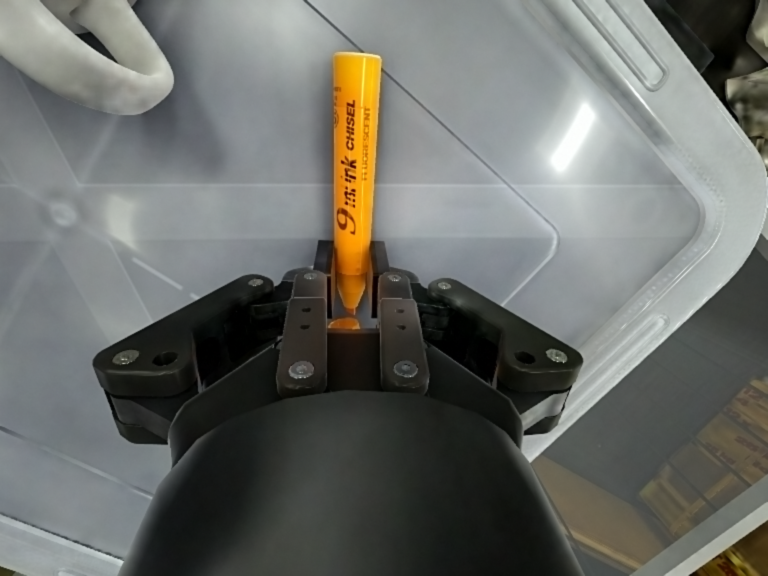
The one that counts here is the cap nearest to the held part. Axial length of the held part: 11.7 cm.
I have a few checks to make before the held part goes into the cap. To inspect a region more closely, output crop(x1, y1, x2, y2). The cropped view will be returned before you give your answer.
crop(300, 250, 400, 350)
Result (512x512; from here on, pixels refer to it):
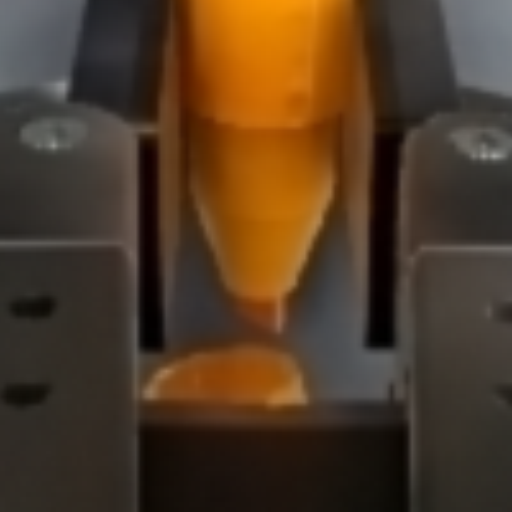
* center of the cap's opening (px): (221, 381)
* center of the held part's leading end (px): (264, 328)
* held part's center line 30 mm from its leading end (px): (272, 57)
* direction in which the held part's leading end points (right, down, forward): [-0.06, 0.89, 0.44]
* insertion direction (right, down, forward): [0.14, 0.91, 0.38]
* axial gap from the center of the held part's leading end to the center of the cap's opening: 4.9 mm
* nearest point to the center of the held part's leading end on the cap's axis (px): (212, 339)
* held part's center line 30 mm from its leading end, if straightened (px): (210, 52)
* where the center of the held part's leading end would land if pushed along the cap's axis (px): (272, 370)

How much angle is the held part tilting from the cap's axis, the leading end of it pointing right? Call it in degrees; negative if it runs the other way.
-11

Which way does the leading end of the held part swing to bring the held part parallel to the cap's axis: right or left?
right

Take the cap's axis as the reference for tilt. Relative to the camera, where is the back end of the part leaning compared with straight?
Toward the camera

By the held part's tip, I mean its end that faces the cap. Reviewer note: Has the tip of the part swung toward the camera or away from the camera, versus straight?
The tip has swung 6° away from the camera.

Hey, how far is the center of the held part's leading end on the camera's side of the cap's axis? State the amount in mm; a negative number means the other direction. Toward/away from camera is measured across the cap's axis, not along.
-0.2
